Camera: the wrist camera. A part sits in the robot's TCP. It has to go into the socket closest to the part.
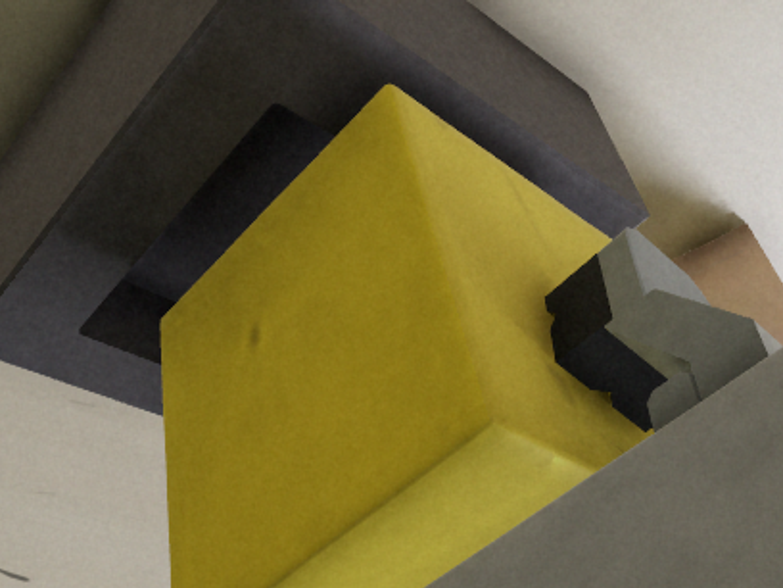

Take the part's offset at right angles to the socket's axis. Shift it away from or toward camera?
Away

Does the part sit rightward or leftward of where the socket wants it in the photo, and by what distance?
Rightward, 16 mm

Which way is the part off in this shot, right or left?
It's off to the right.
